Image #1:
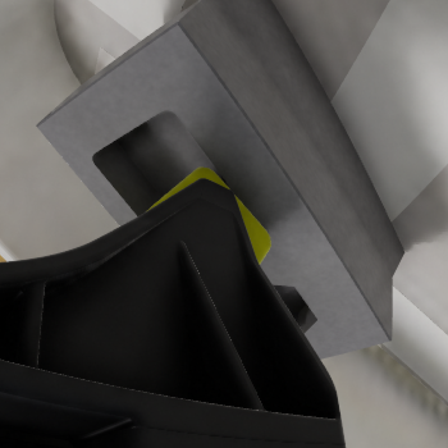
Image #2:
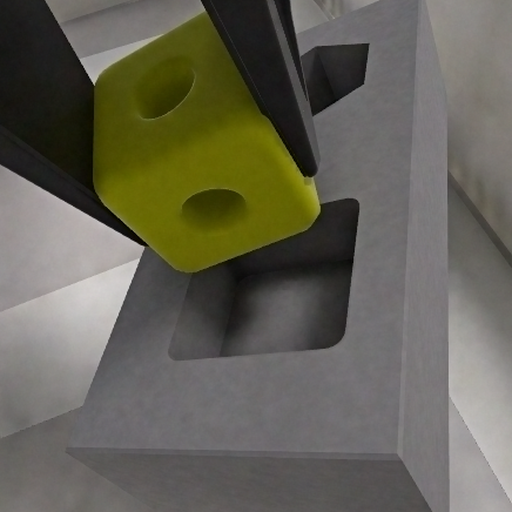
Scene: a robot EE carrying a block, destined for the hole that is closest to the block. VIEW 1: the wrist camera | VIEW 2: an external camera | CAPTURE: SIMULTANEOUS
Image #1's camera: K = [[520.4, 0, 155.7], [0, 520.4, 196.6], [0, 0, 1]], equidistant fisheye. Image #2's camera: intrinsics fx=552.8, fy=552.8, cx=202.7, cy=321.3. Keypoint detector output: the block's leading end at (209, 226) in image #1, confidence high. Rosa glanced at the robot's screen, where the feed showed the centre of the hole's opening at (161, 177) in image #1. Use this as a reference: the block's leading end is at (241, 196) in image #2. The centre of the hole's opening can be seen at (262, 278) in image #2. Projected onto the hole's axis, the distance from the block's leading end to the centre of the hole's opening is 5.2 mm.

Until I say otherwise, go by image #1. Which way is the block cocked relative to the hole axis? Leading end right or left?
Right

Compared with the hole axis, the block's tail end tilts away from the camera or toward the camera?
Toward

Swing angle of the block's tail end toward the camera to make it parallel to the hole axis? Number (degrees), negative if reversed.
-4

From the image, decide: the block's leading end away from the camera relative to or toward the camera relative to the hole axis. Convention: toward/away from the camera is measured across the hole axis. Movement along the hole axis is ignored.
Away

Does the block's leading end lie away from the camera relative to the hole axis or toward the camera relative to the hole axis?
Away

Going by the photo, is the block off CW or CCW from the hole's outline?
It's off 14° CCW.

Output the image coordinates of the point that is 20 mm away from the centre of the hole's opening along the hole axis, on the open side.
(139, 213)

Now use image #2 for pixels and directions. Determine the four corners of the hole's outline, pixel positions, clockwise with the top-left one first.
(206, 229), (361, 194), (343, 347), (164, 362)

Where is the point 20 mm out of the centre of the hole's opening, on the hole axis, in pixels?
(216, 207)

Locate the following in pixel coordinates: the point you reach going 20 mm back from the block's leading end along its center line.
(198, 137)

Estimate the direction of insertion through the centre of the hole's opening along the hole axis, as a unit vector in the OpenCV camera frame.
[0.48, 0.58, 0.66]

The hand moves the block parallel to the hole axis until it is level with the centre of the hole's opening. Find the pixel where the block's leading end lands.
(251, 213)

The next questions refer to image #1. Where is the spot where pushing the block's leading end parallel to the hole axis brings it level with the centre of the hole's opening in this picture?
(213, 216)
